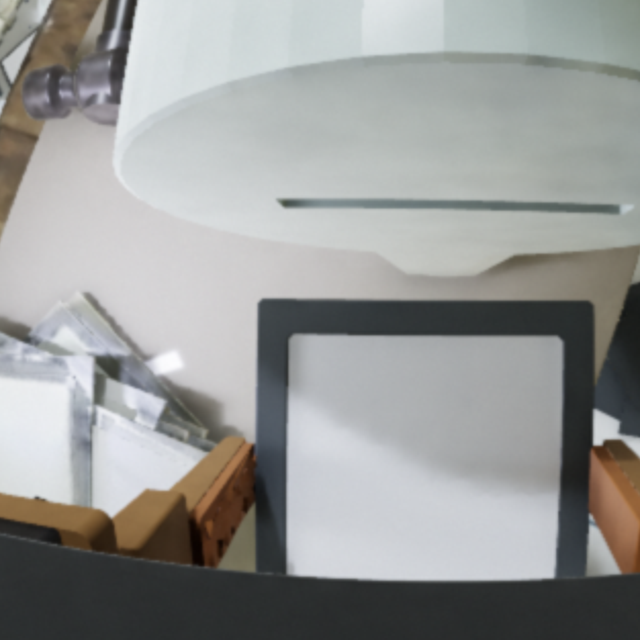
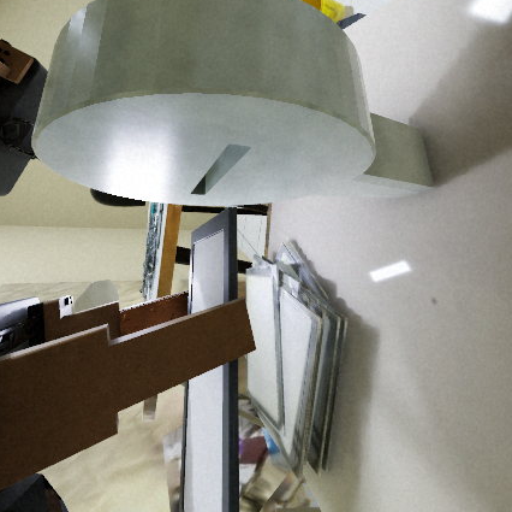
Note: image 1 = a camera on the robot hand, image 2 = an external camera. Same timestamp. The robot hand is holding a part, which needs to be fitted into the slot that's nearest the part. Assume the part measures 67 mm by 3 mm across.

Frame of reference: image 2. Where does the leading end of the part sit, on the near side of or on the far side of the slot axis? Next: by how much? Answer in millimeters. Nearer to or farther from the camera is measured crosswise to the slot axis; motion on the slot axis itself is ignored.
Far side, 5.5 mm
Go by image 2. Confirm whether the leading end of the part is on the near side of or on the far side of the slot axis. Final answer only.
Far side
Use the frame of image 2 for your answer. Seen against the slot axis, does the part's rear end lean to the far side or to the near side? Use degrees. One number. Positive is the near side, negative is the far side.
1
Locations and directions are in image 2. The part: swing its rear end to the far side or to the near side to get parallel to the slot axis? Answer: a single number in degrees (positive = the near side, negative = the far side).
-1
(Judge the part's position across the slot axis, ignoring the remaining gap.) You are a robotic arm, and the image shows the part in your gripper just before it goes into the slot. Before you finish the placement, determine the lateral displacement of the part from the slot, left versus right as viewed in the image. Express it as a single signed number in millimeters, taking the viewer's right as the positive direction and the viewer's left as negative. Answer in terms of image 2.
-1.5 mm
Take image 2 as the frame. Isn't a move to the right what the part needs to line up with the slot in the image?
Yes
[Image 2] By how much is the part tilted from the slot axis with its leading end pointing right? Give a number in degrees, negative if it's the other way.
0
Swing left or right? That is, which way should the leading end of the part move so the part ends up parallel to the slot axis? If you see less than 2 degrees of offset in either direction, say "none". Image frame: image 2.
none
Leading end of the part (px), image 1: (426, 300)
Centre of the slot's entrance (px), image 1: (456, 205)
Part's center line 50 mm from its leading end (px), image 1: (421, 550)
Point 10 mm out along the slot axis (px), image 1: (456, 254)
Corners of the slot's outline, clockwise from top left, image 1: (275, 198), (635, 205), (623, 214), (283, 207)
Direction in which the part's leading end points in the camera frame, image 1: [0.02, -0.99, 0.12]
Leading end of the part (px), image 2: (209, 222)
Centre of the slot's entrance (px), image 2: (213, 176)
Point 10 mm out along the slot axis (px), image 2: (213, 198)
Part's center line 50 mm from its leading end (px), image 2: (205, 354)
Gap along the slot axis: 19.3 mm
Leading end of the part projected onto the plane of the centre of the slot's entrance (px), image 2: (210, 179)
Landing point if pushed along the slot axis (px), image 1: (428, 204)
